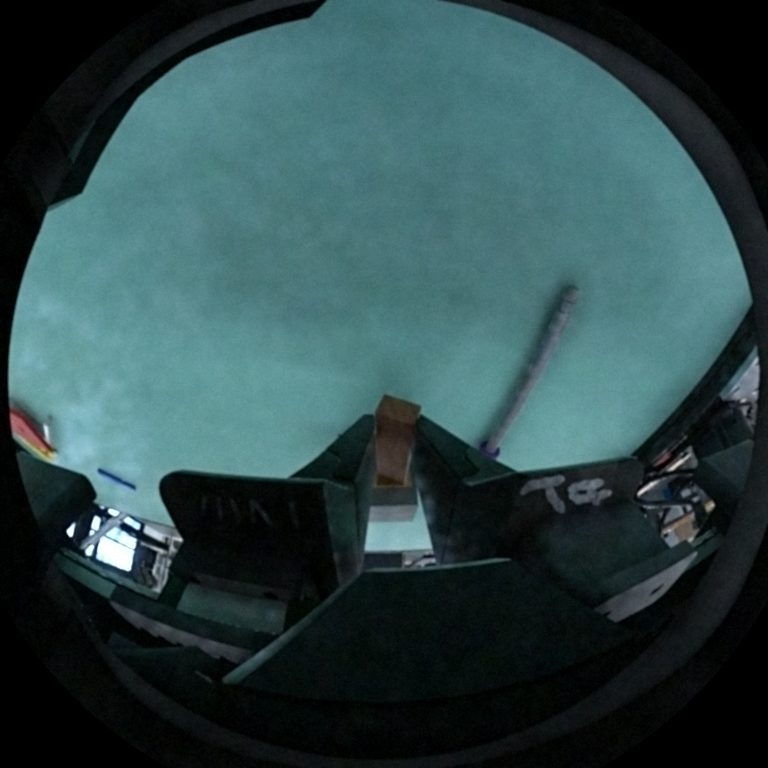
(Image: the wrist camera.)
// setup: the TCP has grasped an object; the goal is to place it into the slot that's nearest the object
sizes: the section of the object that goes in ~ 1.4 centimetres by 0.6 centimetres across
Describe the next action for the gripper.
Roll the object 23 degrees counterclockwise, as seen from its rear end. Then slide it straight in.
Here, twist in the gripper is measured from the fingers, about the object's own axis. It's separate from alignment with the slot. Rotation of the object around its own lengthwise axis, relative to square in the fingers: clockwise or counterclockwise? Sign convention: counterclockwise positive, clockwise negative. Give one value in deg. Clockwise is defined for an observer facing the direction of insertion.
-23
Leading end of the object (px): (391, 475)
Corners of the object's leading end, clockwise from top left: (380, 467), (406, 477), (404, 483), (377, 473)
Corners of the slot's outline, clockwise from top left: (375, 471), (406, 471), (407, 485), (375, 485)
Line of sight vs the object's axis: 25 degrees
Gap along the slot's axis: 4.3 mm
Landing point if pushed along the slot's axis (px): (391, 479)
